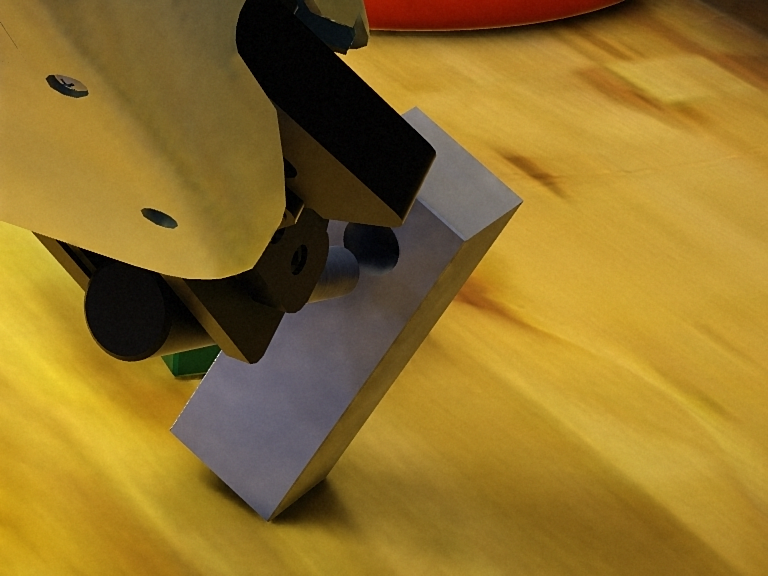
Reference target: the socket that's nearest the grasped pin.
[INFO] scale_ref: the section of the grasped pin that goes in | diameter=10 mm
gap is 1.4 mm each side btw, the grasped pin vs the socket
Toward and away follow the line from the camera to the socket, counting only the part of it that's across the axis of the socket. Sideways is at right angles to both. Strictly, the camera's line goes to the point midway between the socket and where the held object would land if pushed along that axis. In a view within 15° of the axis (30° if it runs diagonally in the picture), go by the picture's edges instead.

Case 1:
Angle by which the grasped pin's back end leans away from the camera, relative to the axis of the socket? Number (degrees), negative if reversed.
-11

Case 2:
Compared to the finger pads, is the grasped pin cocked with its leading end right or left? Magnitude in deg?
1 deg right

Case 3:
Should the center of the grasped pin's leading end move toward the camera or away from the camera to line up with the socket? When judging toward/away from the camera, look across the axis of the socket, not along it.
Toward

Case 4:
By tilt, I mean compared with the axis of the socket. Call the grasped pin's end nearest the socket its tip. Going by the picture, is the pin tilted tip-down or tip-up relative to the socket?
tip-down

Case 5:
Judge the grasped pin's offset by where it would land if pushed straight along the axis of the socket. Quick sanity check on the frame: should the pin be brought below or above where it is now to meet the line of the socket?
Above

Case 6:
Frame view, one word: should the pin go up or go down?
up
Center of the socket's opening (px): (371, 245)
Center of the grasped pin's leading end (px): (340, 270)
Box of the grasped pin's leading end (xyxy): [318, 245, 363, 296]
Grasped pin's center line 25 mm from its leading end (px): (276, 282)
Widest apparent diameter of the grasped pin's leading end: 51 px
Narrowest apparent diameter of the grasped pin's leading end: 44 px
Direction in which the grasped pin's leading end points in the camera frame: [0.46, -0.09, 0.88]
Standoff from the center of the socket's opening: 8.0 mm
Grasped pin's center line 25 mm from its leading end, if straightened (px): (272, 316)
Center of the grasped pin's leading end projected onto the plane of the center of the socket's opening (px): (361, 256)
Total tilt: 16 deg
